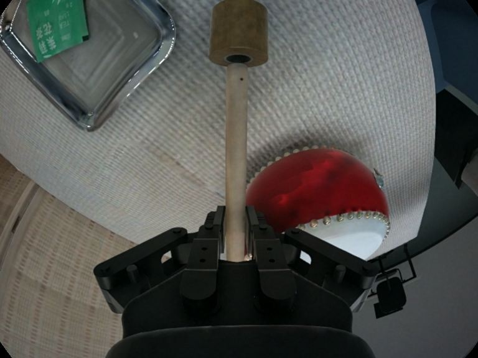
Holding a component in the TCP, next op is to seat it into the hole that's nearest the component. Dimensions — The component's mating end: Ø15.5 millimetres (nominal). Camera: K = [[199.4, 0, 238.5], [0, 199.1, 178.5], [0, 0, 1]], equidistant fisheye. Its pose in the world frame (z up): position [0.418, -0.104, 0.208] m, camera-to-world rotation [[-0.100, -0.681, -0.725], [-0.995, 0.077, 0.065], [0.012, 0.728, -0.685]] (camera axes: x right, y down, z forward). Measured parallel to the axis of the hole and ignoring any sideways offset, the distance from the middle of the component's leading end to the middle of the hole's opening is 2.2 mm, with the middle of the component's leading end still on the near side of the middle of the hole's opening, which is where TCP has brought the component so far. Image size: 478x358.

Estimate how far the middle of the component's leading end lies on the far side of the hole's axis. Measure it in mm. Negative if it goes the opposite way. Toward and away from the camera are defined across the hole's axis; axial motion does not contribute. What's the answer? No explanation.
8.2

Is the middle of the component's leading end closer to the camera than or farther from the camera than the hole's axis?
farther

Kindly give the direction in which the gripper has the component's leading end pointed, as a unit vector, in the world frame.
[0.83, -0.10, -0.55]

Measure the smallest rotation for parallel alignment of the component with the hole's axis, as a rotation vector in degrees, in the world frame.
[0, 0, 0]

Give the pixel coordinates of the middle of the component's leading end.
(237,65)

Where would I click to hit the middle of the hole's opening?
(238,59)

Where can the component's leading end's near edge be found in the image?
(237,62)

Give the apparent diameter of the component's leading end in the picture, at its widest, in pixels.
20

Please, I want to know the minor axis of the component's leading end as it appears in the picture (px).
6

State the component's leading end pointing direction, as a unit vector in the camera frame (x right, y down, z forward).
[0.01, -0.97, -0.23]

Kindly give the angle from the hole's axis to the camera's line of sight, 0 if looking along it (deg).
69

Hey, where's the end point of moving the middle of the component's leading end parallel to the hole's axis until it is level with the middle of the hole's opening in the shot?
(237,62)
